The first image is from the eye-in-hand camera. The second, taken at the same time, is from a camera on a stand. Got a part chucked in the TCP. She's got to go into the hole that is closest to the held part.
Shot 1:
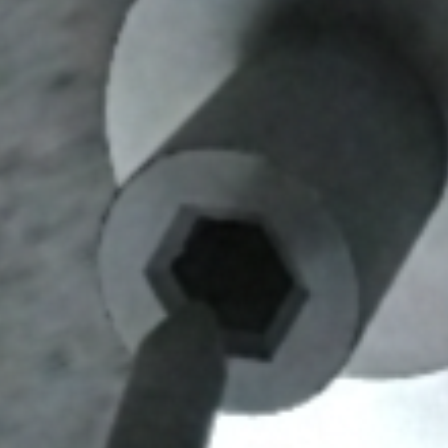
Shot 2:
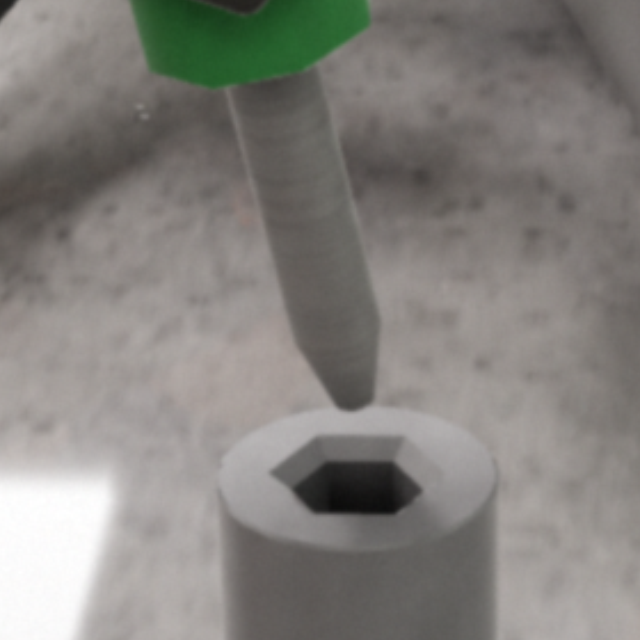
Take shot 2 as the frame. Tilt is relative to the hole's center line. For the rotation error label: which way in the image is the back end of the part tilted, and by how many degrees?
Left, 11°
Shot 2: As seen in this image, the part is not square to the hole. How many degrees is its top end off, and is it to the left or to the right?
11 degrees, to the left
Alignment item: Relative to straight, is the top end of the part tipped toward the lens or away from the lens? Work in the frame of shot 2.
The top end is tipped 3° toward the lens.
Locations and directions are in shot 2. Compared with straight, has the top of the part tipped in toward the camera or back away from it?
It has tipped 3 degrees in toward the camera.
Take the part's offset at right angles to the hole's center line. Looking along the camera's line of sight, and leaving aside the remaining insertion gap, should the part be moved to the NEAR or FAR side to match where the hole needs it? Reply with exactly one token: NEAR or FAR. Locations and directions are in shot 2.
NEAR
